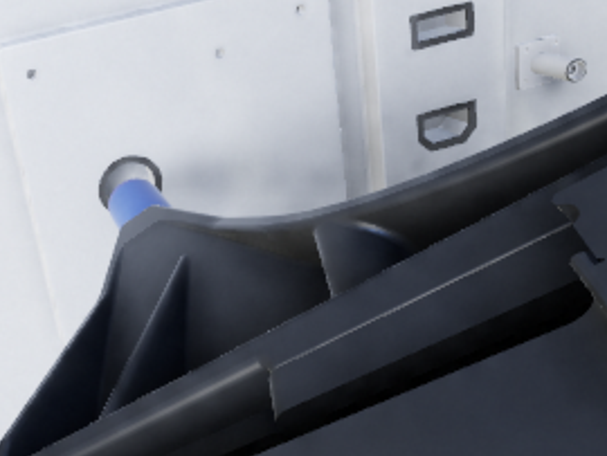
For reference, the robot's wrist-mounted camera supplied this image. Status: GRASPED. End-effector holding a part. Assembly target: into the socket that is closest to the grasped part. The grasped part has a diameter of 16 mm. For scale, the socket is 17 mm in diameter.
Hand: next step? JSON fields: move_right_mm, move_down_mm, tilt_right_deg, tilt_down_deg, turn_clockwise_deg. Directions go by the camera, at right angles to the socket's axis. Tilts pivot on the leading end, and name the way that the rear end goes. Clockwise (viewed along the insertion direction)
{"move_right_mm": 5.1, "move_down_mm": 3.4, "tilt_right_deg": 1, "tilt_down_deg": 0, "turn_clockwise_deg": 0}
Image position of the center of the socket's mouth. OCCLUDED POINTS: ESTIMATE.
(130, 187)
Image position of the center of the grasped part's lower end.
(134, 203)
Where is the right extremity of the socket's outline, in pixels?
(155, 185)
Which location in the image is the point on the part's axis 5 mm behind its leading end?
(138, 209)
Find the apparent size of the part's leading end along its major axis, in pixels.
54
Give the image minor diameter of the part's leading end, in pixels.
48
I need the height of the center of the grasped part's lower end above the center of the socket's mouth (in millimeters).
21.4
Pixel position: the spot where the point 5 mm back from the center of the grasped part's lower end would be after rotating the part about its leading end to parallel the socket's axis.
(139, 210)
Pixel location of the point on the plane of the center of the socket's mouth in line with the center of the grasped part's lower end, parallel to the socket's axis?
(116, 178)
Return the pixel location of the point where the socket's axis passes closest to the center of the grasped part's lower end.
(150, 212)
